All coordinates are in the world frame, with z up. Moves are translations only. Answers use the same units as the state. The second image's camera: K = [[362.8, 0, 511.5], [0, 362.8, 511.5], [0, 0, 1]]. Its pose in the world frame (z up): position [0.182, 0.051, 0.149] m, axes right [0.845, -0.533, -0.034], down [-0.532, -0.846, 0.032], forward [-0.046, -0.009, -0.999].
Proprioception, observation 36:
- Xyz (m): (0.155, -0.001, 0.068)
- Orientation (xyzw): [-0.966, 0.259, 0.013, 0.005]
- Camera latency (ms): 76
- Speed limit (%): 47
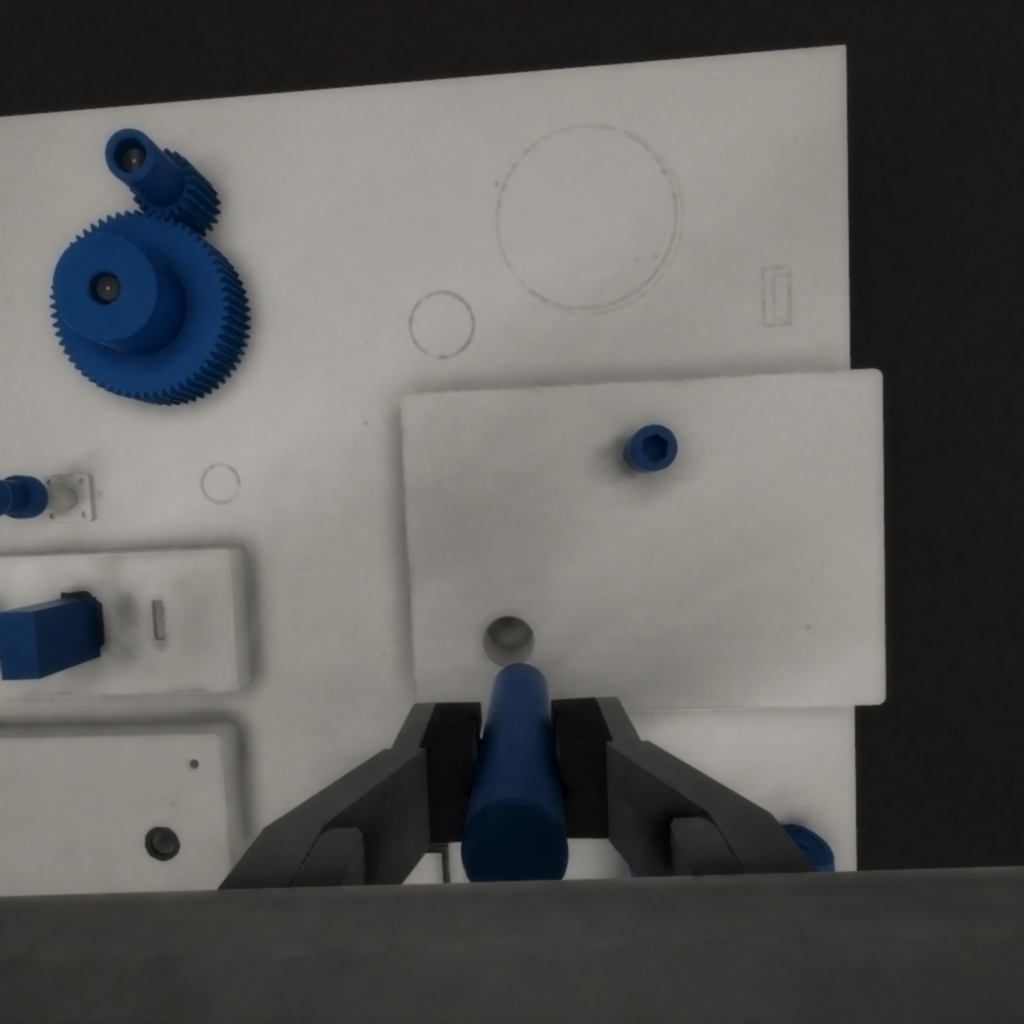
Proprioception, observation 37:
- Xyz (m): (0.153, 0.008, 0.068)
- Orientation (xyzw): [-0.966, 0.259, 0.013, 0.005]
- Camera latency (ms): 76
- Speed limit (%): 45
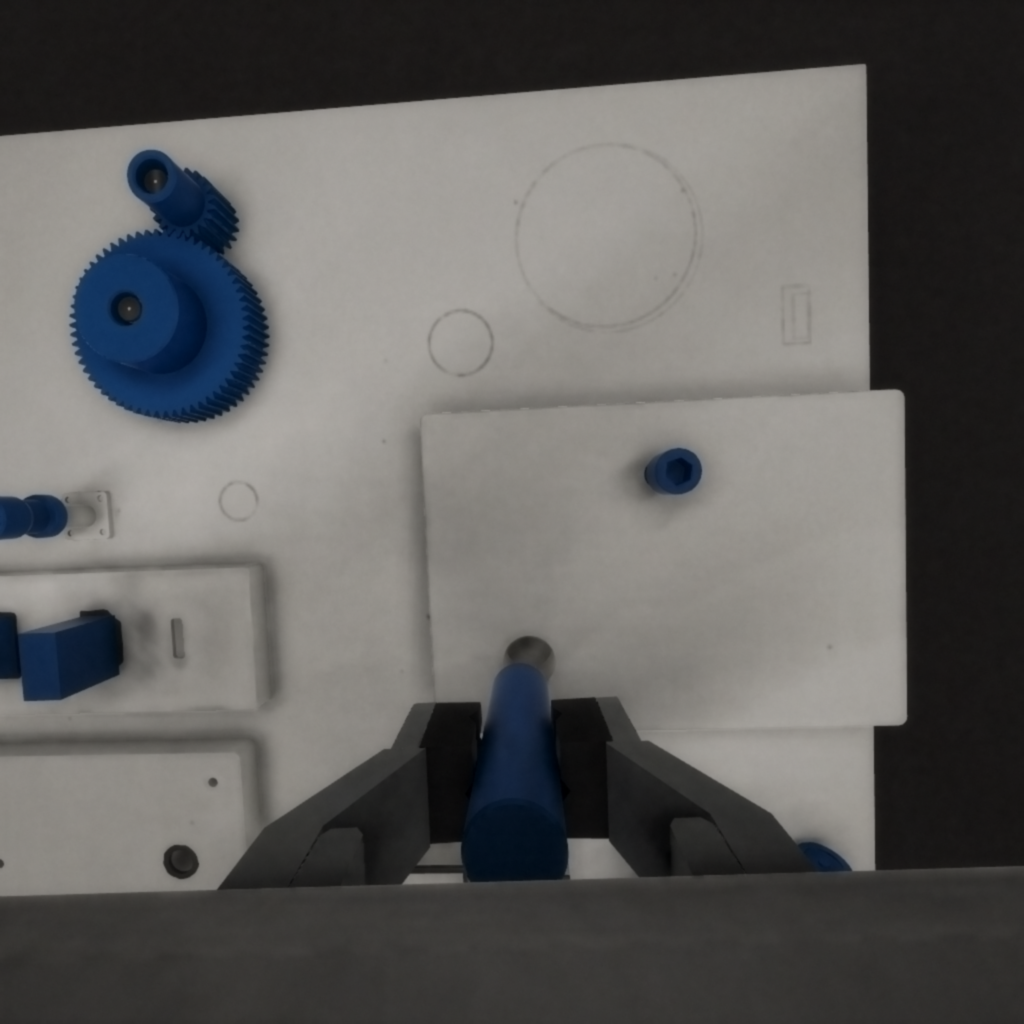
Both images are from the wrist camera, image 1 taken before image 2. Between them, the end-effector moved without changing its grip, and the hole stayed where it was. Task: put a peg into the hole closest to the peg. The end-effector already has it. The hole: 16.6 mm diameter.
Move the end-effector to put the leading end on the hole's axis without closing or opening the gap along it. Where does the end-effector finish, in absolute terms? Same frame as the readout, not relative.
(0.156, 0.008, 0.068)
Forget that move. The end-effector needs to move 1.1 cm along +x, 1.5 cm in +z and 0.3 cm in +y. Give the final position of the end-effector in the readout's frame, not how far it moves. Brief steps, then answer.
Now at (0.153, 0.008, 0.068)
Move by (0.011, 0.003, 0.015)
x: 0.153 + 0.011 = 0.164
y: 0.008 + 0.003 = 0.011
z: 0.068 + 0.015 = 0.083
Final answer: (0.164, 0.011, 0.083)
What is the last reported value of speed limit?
45%
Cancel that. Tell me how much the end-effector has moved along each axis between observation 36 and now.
(-0.002, 0.009, 0.000)
